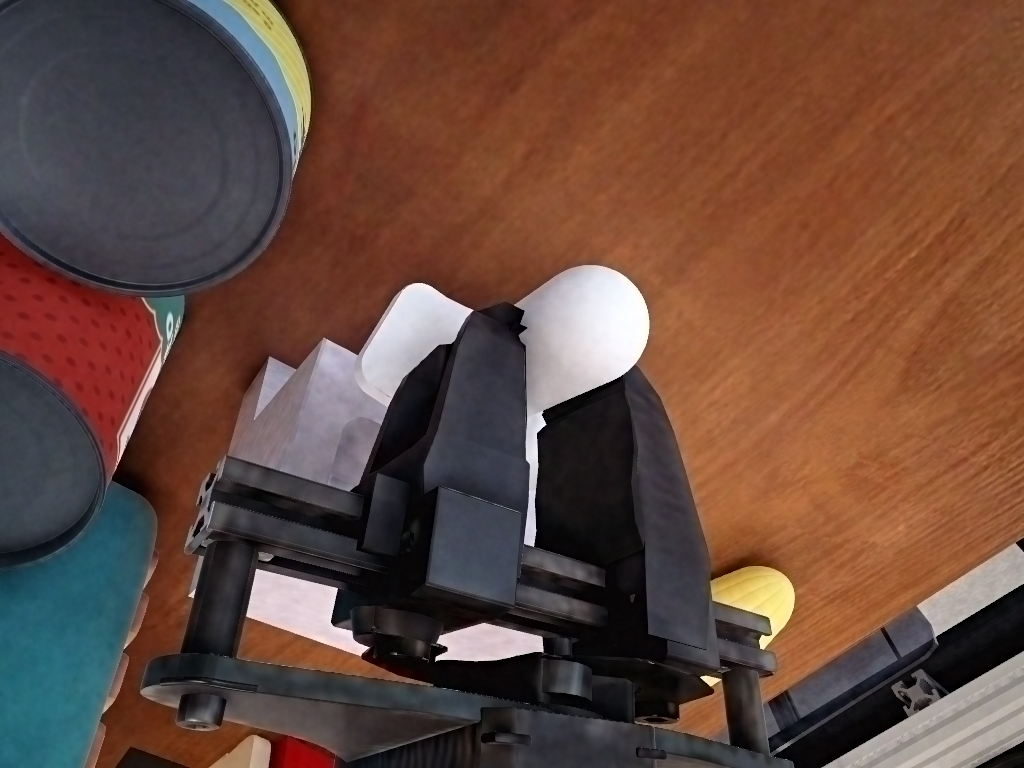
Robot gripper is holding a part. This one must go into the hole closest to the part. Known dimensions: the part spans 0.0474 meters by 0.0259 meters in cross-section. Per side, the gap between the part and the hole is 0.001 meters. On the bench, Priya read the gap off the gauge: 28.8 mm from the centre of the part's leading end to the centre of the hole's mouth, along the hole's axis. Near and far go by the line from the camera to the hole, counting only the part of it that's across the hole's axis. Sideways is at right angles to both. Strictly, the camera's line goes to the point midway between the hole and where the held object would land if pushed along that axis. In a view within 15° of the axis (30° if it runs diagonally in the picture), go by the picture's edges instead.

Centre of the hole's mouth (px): (429, 500)
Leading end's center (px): (468, 392)
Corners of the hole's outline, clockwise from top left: (348, 408), (518, 491), (510, 592), (319, 512)
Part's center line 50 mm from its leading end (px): (602, 322)
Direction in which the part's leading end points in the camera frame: [-0.47, 0.23, 0.85]
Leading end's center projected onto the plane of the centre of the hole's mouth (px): (398, 452)
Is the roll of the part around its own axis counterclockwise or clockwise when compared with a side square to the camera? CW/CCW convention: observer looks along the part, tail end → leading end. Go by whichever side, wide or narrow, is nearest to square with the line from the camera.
Counterclockwise
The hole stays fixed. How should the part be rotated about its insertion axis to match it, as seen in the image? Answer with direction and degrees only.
counterclockwise 9 degrees
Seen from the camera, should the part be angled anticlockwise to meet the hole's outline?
Yes
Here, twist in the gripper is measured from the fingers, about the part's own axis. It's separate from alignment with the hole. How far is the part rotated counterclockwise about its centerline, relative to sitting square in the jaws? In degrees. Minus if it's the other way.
-14
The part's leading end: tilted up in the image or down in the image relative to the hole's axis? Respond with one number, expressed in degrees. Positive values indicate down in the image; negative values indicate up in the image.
-7
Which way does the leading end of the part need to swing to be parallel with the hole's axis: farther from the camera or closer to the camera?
Closer
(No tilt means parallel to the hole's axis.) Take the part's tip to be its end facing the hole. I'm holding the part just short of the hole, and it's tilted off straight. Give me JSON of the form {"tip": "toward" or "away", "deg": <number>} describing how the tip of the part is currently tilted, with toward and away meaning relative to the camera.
{"tip": "away", "deg": 20}
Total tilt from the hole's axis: 21°
